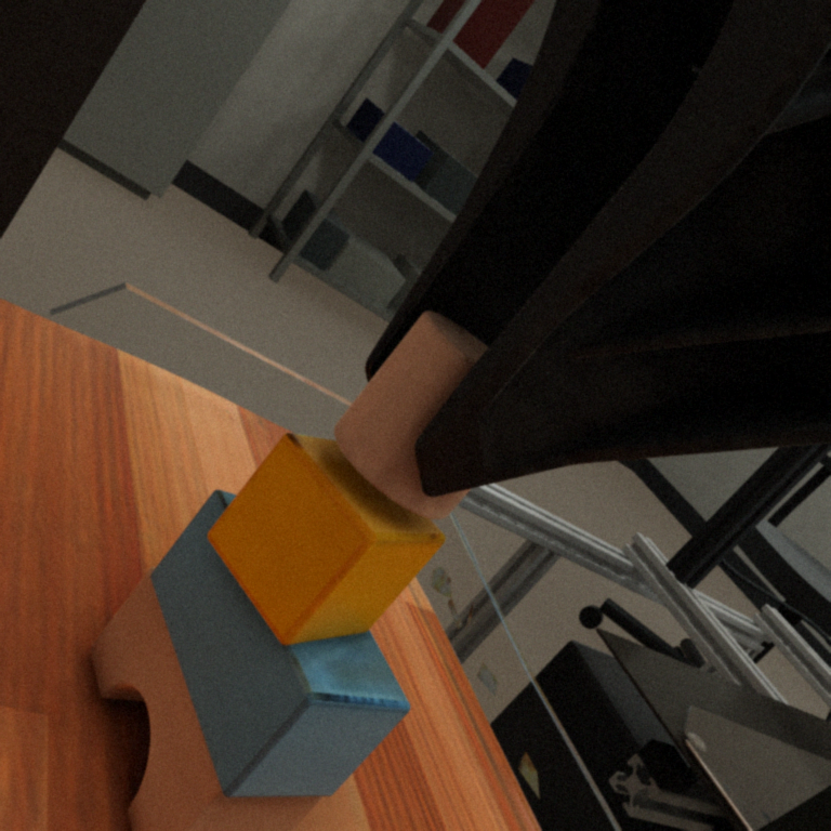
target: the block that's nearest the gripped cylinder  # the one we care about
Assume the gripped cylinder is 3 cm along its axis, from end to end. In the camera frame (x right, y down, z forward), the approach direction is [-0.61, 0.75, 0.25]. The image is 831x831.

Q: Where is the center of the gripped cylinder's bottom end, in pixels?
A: (390, 471)

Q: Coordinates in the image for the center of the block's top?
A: (370, 485)

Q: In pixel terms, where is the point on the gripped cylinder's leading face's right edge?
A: (446, 517)

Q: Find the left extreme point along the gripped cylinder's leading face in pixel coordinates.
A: (335, 425)

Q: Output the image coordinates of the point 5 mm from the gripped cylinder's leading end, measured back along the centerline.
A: (405, 452)

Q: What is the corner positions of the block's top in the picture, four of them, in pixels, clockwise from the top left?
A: (284, 428), (366, 443), (450, 538), (374, 538)

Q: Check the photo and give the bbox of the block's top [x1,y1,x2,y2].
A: [284, 428, 450, 538]

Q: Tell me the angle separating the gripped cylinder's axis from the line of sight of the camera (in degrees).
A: 72

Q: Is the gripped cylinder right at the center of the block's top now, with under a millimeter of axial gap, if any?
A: No

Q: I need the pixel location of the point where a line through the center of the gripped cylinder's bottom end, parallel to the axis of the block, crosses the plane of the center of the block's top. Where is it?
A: (376, 488)

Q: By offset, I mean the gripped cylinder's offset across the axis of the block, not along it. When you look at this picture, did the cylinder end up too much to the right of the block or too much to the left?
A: right

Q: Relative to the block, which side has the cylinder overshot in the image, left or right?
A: Right
